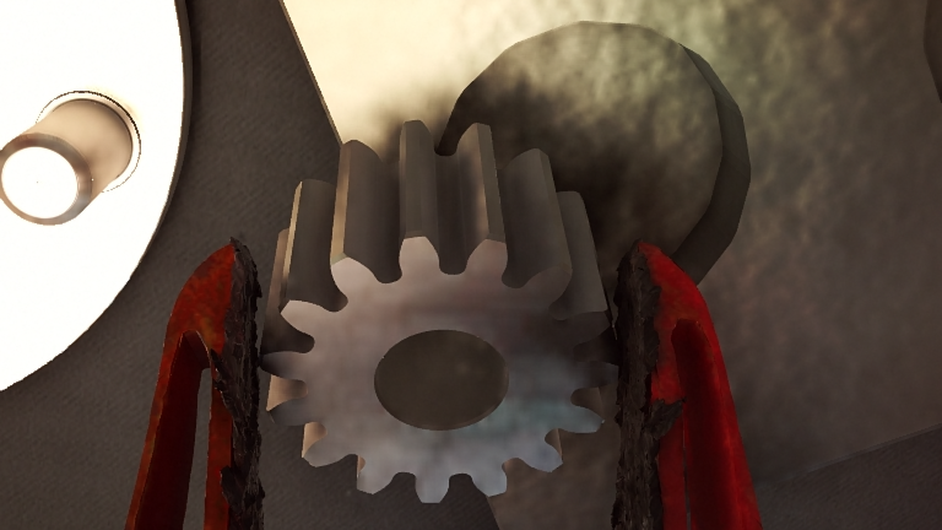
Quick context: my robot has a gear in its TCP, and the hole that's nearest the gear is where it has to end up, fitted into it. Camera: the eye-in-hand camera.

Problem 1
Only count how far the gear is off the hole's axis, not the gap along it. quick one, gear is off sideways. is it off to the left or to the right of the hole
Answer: to the left
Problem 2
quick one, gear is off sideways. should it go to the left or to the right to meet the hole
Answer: to the right
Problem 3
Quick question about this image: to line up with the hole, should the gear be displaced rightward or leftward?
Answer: It should be displaced rightward.
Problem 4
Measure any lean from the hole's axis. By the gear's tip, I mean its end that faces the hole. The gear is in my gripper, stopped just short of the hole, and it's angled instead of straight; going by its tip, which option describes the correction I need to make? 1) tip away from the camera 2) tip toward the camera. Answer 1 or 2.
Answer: 1
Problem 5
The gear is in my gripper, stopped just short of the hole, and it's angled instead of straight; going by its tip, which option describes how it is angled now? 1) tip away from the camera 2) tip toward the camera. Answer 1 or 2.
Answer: 2
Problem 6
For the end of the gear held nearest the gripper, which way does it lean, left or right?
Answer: left
